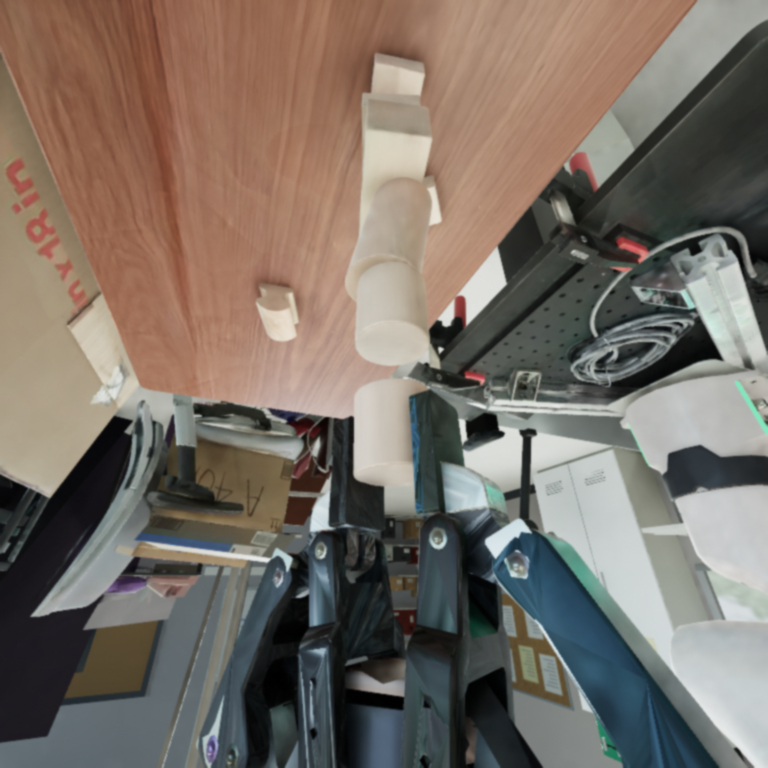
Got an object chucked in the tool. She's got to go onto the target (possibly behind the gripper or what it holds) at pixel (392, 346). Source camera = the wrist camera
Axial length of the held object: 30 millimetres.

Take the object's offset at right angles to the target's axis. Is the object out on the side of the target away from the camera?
Yes
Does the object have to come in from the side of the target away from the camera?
Yes
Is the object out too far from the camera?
Yes
